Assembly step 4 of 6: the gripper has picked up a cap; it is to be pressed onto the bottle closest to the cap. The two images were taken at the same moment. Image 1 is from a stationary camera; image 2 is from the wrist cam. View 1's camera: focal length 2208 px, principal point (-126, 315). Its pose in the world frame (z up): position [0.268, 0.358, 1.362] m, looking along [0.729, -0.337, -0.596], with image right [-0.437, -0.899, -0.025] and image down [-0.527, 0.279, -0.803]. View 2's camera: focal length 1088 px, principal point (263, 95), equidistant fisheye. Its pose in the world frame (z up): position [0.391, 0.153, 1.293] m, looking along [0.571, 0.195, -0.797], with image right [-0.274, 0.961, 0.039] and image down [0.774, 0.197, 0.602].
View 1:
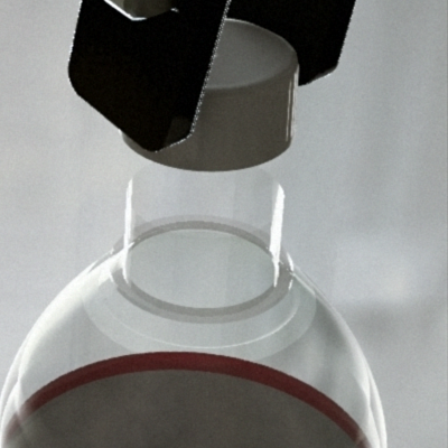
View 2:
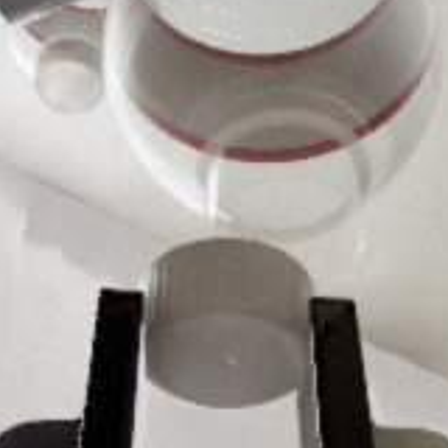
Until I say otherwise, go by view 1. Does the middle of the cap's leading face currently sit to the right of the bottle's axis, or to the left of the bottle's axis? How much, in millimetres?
1 mm left
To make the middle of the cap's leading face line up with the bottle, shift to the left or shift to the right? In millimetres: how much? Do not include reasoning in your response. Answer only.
1 mm right
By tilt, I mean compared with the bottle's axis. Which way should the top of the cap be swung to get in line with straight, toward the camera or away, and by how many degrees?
Toward the camera, 2°
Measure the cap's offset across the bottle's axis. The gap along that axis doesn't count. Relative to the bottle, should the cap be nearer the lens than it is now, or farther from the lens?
Nearer
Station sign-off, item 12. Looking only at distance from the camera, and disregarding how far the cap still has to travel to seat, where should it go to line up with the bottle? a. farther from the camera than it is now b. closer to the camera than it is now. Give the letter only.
b
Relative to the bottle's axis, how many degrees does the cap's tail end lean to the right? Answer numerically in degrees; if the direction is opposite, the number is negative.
-1
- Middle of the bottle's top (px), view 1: (200, 262)
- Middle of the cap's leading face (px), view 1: (206, 127)
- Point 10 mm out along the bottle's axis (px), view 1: (204, 209)
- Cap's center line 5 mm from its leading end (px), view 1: (208, 99)
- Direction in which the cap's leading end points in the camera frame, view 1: [0.04, 0.83, 0.56]
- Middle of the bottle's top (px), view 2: (283, 183)
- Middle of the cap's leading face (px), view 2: (226, 297)
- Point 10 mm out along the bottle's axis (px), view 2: (287, 226)
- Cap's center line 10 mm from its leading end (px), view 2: (226, 348)
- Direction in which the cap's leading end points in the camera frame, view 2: [-0.02, -0.64, 0.77]
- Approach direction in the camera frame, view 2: [-0.04, -0.60, 0.80]
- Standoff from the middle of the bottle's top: 17 mm
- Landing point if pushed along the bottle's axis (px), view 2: (224, 223)
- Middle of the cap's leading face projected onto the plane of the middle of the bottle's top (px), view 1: (200, 216)
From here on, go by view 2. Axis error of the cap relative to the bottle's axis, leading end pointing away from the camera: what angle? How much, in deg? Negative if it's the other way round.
-2
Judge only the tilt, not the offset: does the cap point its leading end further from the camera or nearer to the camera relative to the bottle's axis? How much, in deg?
2° nearer
